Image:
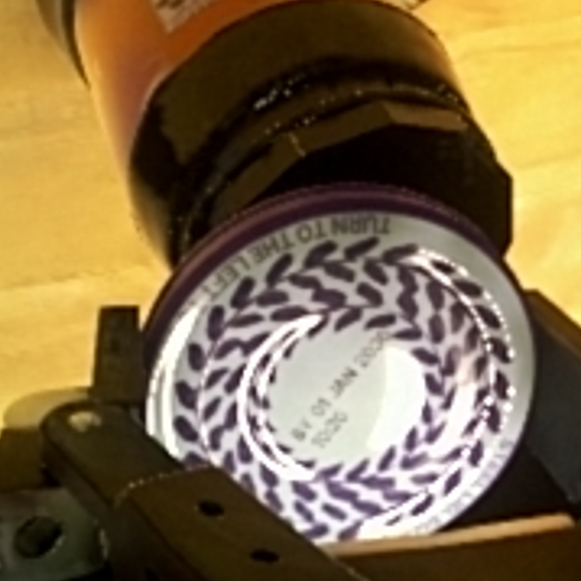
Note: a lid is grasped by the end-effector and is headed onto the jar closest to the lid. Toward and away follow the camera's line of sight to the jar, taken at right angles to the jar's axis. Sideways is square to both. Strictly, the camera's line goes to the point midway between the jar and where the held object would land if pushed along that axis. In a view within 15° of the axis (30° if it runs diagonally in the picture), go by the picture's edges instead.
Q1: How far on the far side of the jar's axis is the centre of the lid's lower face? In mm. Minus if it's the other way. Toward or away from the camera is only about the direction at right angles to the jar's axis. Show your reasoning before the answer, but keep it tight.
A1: Leading end at (336, 377), jar at (367, 268)
Gap along the axis ≈ 15.9 mm
Pushed straight on, it lands at (305, 313)
Its miss has a component of 9.7 px further from the camera
Scale that way ≈ 3.77 px/mm
Offset = 9.7 / 3.77 = 2.6 mm
=> +2.6

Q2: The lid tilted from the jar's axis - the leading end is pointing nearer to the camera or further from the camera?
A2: Further

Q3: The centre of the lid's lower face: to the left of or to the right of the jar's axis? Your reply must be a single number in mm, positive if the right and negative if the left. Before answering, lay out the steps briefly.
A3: Leading end at (336, 377), jar at (367, 268)
Gap along the axis ≈ 15.9 mm
Pushed straight on, it lands at (305, 313)
Its miss has a component of 76.7 px to the left
Scale that way ≈ 5.78 px/mm
Offset = 76.7 / 5.78 = 13.3 mm
=> -13.3
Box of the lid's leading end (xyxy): [132, 182, 525, 542]
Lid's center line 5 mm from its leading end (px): (342, 390)
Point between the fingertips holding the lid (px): (320, 337)
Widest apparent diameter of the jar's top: 338 px
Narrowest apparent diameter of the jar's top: 226 px
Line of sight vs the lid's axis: 28°
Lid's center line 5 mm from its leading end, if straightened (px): (347, 399)
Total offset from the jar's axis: 13.5 mm
